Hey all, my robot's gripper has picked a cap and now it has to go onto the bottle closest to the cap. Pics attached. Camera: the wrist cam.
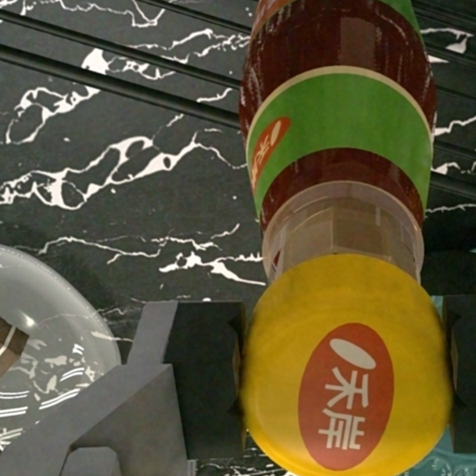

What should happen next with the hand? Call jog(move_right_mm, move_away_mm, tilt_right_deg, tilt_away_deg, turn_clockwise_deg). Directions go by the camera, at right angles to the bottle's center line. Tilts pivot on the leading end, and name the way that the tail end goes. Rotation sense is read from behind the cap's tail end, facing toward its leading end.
jog(0.2, 2.0, 0, 12, 0)

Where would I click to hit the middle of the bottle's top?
[344, 309]

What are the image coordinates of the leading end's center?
[345, 346]

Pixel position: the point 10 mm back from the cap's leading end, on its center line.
[345, 375]

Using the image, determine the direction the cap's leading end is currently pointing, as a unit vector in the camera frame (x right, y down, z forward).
[0.03, -0.31, 0.95]

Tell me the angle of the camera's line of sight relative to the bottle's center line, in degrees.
35°

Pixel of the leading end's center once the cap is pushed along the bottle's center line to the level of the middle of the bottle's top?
[343, 299]
